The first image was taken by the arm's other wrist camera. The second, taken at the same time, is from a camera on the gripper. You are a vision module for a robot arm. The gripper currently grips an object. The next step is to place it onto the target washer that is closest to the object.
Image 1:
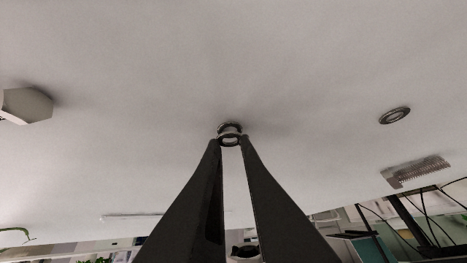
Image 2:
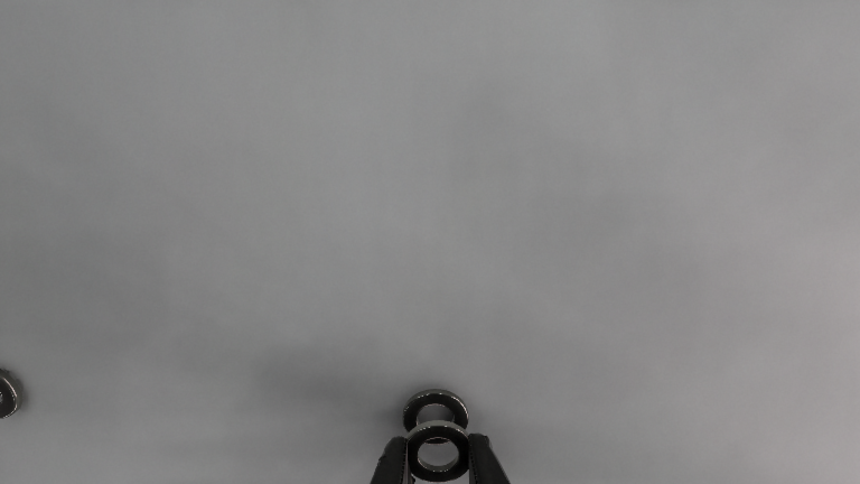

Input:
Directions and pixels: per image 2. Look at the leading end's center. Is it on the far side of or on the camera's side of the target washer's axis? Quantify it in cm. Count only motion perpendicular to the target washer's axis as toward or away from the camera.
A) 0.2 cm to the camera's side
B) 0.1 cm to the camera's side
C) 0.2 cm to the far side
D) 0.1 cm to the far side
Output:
C
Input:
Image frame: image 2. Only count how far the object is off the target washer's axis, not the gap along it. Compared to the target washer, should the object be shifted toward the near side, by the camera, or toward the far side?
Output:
Toward the near side, 2 mm.
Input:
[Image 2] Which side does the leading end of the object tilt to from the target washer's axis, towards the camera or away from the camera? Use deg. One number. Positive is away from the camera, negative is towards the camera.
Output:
3
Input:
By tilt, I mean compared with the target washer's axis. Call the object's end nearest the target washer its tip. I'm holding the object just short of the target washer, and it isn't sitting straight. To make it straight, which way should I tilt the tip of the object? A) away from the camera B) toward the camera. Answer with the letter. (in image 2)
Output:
B
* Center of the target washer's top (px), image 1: (230, 131)
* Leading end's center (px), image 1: (229, 138)
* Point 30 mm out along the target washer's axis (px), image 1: (233, 168)
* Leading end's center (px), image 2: (438, 449)
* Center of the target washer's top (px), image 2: (435, 420)
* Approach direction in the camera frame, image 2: [0.01, -0.31, 0.95]
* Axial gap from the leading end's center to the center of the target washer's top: 0.8 cm
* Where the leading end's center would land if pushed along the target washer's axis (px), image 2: (437, 426)
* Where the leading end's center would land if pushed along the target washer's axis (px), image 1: (228, 129)
